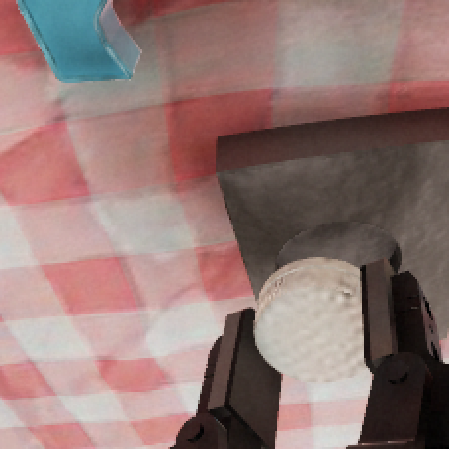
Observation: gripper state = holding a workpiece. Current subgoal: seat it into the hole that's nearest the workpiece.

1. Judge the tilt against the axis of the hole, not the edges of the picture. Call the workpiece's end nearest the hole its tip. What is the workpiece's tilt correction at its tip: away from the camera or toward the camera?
The tip needs 15° toward the camera.
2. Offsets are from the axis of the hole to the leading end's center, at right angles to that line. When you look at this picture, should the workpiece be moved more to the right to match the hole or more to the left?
right
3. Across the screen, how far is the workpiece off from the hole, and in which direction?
6.7 mm to the left
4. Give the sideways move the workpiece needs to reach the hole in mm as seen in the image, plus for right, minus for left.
+6.7 mm
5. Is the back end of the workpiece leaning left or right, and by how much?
Left, 6°
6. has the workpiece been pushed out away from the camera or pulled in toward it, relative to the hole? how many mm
pulled in toward the camera, 7.0 mm
